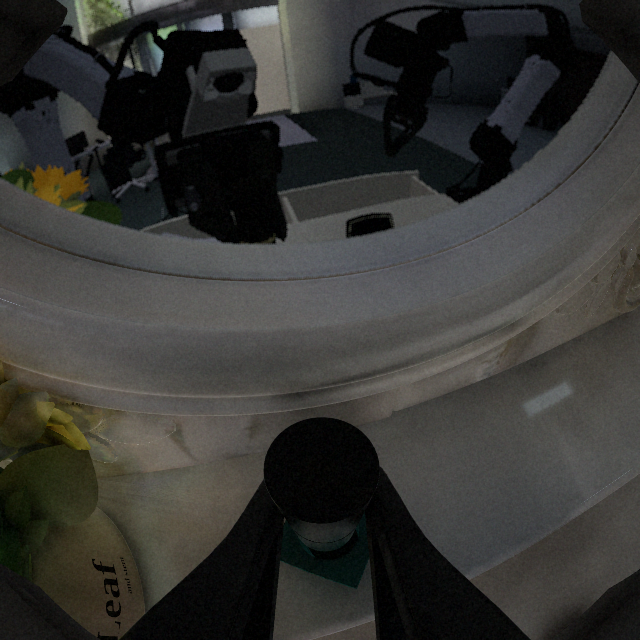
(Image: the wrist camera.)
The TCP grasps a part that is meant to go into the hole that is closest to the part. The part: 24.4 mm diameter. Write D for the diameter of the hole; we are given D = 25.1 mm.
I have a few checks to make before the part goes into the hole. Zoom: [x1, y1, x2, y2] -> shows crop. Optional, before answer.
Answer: [240, 450, 400, 610]
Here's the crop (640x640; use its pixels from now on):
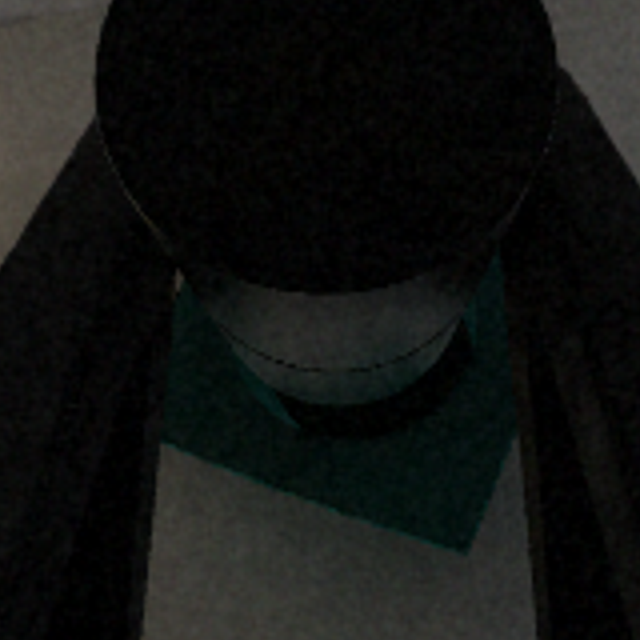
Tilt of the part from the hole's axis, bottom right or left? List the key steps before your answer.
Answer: Bottom at (339, 294)
50 mm back along its center line: (332, 179)
If it were straight, that would be at (282, 180)
The difference has a component of 50.1 px right
At about 14.67 px/mm, that's 50.1 / 14.67 = 3.4 mm
Its back end leans asin(3.4 / 50) = 4° that way, so its bottom points left
Answer: Left
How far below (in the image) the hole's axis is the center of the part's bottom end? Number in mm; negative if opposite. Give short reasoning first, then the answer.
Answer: Bottom at (339, 294), hole at (352, 324)
Gap along the axis ≈ 1.0 mm
Pushed straight in, it lands at (340, 295)
Its miss has a component of 28.8 px toward the top of the picture
Scale that way ≈ 9.05 px/mm
Offset = 28.8 / 9.05 = 3.2 mm
Answer: -3.2
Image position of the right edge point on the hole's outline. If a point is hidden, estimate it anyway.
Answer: (475, 319)
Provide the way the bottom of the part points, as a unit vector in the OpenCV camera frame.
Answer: [0.02, 0.71, 0.70]
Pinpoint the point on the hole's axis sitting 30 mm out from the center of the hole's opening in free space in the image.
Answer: (326, 276)
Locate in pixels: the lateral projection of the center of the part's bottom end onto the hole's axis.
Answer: (351, 323)
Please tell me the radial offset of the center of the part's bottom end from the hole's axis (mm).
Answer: 3.4 mm
